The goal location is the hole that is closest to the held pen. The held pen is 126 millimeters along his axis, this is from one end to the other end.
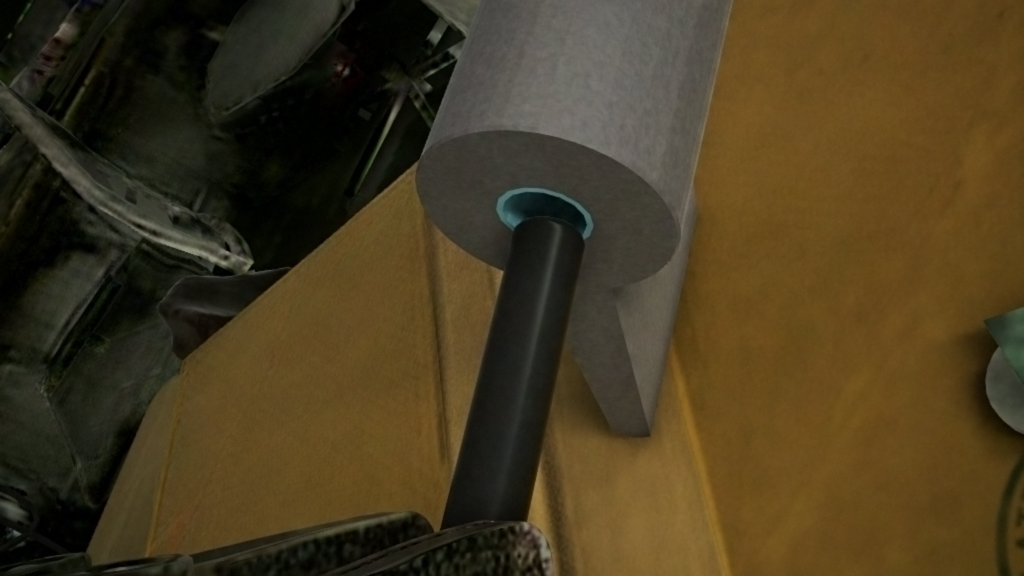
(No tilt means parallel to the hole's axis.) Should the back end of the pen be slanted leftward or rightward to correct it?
It should be slanted leftward.
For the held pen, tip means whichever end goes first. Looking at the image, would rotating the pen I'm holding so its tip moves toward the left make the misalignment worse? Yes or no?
Yes
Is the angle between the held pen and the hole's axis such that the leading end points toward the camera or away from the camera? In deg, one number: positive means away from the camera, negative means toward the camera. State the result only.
-3
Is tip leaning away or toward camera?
toward
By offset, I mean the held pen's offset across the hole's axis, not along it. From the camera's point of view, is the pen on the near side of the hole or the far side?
The far side.
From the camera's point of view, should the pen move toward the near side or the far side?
Toward the near side.
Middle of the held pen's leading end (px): (550, 230)
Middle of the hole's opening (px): (544, 217)
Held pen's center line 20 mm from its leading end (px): (522, 353)
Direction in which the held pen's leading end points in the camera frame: [0.21, -0.88, 0.43]
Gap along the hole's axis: 1.3 mm
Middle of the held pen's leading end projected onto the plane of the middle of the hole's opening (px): (553, 222)
